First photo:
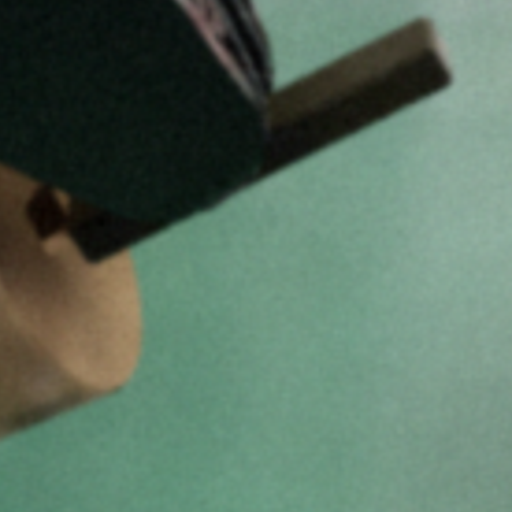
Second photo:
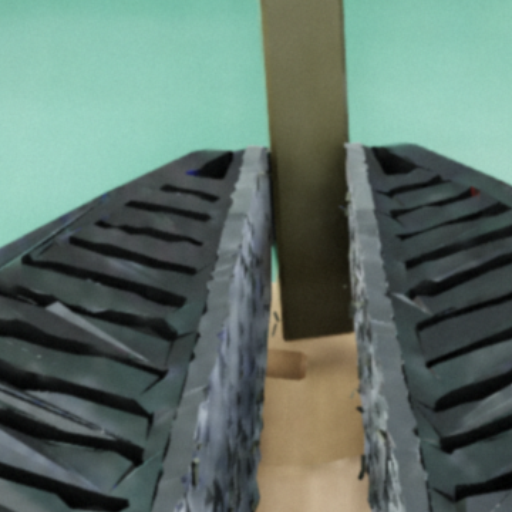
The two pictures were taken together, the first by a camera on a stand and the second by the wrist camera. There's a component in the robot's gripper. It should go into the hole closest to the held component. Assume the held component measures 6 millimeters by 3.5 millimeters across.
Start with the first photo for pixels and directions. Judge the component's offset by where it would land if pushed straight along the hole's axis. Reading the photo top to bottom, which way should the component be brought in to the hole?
Toward the top
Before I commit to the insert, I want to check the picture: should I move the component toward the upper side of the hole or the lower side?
Move it toward the upper side in the picture.
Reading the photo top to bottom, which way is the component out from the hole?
Toward the bottom
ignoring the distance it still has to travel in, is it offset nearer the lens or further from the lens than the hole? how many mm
nearer the lens, 4 mm
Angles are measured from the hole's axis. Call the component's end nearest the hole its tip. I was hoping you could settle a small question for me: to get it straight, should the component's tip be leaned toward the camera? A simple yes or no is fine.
No
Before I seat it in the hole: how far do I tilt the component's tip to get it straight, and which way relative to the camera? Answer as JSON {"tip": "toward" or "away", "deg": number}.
{"tip": "away", "deg": 8}
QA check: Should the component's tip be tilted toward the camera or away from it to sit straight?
The tip should be tilted 8° away from the camera.
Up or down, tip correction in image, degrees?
Up 4°
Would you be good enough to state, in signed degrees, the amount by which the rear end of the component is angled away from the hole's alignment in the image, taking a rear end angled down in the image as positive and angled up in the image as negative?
-4°
